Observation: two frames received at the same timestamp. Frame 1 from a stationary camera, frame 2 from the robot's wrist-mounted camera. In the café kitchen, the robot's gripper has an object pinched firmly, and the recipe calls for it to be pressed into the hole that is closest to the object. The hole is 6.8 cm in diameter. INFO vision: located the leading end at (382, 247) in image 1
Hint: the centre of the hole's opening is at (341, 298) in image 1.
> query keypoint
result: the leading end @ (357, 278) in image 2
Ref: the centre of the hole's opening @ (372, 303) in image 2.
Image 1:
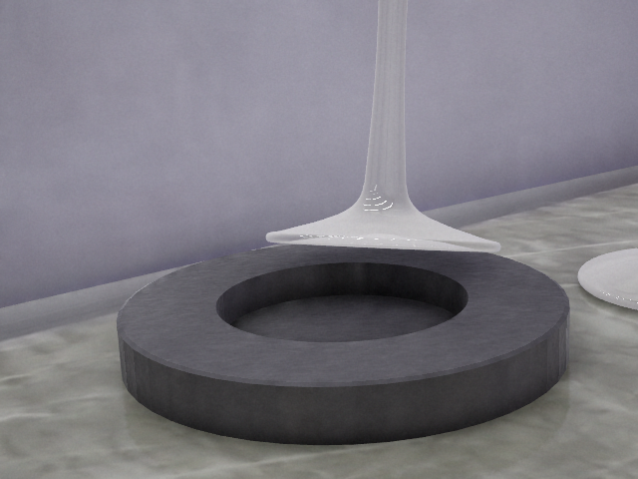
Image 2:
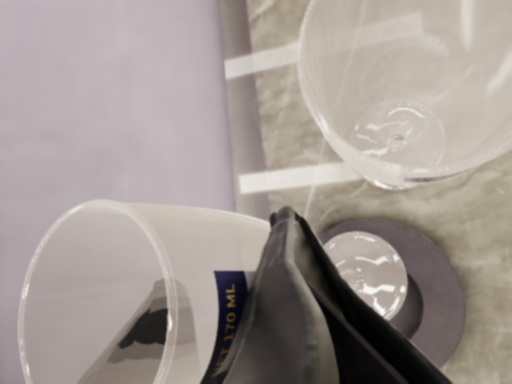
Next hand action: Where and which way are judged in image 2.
Tilt the object's tail end 12° right and 10° away from the camera, pivoting on its leading end. Move the object 12.9 mm right and 17.7 mm away from the camera. Then push it straight in.
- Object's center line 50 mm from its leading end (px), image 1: (390, 71)
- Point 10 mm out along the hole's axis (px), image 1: (340, 262)
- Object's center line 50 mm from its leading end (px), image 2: (336, 281)
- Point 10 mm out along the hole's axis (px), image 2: (371, 308)
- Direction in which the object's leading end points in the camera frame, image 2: [0.49, 0.17, 0.86]
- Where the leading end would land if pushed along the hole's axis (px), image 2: (358, 275)
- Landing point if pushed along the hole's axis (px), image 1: (383, 276)

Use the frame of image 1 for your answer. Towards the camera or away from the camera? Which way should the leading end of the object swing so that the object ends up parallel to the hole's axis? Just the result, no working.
Away

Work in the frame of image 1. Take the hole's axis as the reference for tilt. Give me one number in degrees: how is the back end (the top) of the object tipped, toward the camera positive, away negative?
-15°
